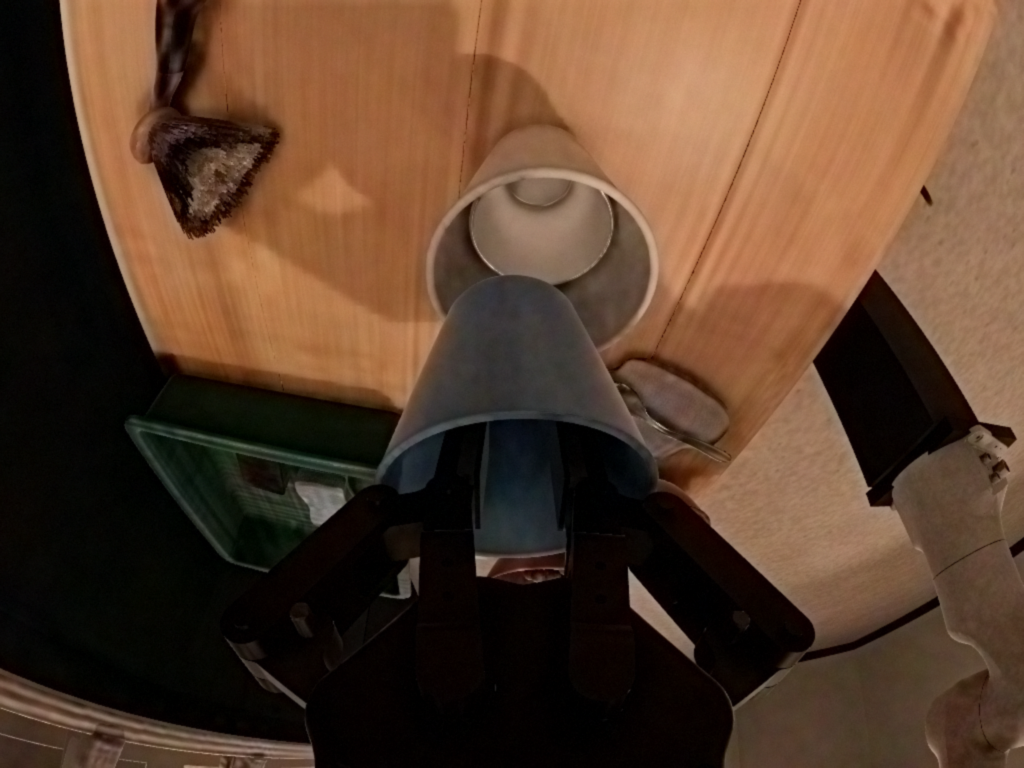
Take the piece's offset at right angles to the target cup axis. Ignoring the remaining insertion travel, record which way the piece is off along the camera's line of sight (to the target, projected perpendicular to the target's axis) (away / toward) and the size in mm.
Away, 17 mm

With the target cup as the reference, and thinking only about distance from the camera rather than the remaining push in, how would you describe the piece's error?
Further from the camera than the target

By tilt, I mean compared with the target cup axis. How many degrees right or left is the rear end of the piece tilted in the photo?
3° right.

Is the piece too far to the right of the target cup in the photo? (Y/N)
N
